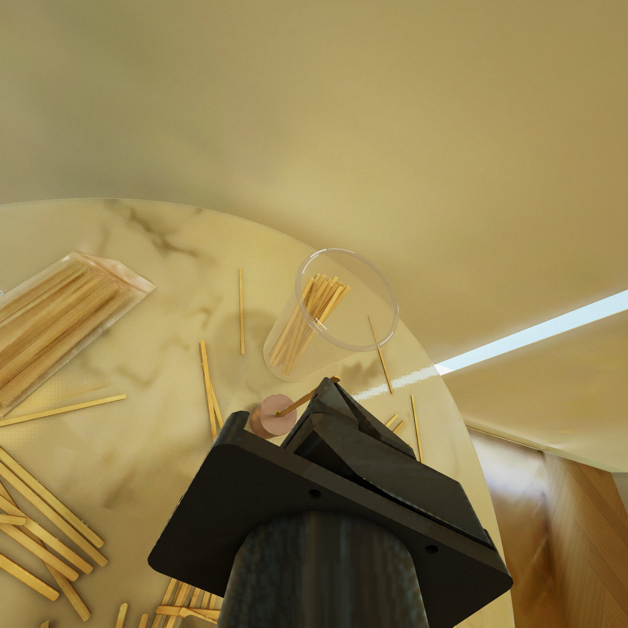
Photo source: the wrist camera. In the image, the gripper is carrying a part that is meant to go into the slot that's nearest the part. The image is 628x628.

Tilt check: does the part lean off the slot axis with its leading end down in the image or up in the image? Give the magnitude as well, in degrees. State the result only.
2° down
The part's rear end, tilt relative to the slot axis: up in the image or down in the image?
up
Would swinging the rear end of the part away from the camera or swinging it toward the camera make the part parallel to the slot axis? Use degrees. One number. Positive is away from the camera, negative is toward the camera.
1
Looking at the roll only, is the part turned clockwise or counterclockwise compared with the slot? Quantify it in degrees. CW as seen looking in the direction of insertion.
Hard to tell from this view: probably between 31° clockwise and 19° counterclockwise. I'd look again from closer, or from another side.
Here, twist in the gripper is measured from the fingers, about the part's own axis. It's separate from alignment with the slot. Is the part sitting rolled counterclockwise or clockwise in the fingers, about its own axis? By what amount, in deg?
Can't tell exactly from this view: somewhere between 41° clockwise and 8° counterclockwise. A closer look or another angle would help.
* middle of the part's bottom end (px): x=279, y=415
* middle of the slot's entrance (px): x=278, y=413
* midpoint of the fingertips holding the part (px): x=326, y=386
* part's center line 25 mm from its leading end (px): x=286, y=410
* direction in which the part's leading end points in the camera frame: [-0.38, 0.49, 0.79]
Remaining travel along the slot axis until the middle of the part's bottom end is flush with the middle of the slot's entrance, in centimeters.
Can't tell exactly from this far: roughly 0.00 to 1.10 cm. A closer look would settle it.
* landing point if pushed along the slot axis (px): x=279, y=415
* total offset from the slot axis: 0.19 cm
